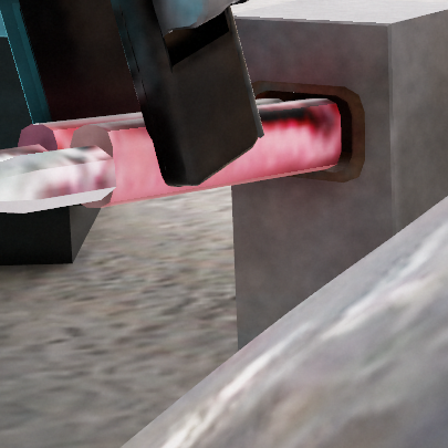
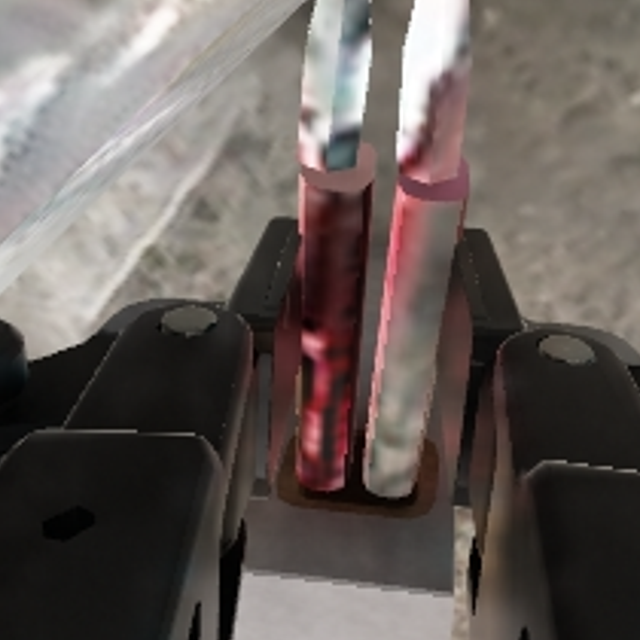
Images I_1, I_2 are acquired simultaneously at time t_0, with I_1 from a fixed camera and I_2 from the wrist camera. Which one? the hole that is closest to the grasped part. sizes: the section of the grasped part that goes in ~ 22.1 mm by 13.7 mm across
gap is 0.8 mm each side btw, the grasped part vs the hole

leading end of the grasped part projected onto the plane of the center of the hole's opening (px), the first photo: (302, 131)
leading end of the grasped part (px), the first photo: (297, 133)
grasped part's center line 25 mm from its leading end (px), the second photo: (367, 365)
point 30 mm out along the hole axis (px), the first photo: (210, 160)
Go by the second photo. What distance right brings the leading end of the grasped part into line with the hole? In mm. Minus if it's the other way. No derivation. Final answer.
0.3
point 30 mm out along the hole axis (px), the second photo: (361, 341)
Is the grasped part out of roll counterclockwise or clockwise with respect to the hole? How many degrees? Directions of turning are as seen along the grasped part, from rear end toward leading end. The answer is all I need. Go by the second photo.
4° counterclockwise
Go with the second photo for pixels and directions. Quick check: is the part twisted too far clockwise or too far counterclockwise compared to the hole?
counterclockwise
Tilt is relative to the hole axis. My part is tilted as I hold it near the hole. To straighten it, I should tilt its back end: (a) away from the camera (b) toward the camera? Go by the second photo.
a
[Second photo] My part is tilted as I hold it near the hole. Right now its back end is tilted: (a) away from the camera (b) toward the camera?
b
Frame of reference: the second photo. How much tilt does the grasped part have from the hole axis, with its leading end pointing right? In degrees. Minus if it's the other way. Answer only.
-3
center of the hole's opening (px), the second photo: (359, 468)
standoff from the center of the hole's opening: 1.9 mm
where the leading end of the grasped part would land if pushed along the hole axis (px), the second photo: (358, 468)
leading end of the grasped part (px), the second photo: (358, 460)
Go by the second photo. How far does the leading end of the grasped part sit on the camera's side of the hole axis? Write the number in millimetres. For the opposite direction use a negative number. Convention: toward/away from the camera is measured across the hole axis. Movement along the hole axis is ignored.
-0.1
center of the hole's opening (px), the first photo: (301, 131)
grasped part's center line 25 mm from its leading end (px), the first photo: (213, 145)
